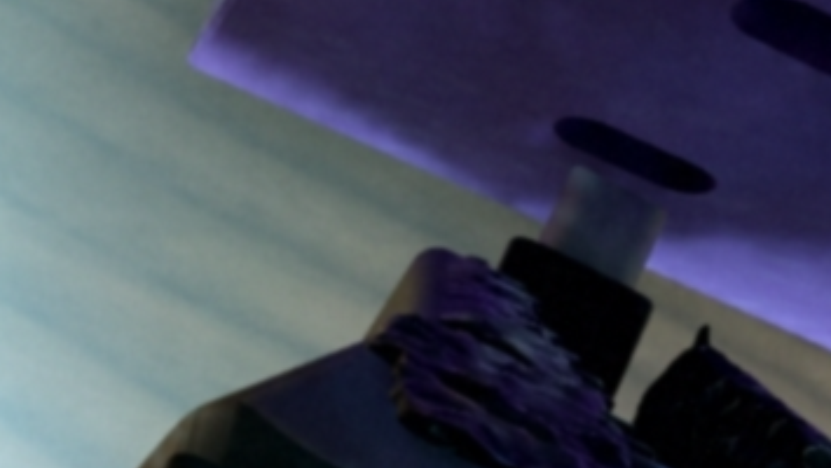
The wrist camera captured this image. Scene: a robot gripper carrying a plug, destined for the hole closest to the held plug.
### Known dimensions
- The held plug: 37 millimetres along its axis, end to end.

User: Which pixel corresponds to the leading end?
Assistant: (621, 189)

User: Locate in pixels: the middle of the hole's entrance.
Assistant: (634, 156)

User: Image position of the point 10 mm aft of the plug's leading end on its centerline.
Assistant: (565, 310)

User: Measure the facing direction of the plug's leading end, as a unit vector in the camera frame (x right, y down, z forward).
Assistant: [0.41, -0.88, 0.24]

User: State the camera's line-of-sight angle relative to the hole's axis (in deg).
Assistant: 70

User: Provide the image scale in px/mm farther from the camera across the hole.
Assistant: 4.5

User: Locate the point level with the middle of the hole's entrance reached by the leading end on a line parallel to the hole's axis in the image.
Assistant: (629, 165)

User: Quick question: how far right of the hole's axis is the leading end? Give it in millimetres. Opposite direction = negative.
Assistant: -0.2

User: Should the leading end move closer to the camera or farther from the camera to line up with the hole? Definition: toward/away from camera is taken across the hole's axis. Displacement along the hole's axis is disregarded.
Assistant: closer

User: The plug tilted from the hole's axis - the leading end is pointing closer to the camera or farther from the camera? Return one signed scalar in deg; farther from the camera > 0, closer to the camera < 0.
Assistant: -8

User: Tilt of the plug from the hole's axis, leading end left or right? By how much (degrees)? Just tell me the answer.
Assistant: 6° right
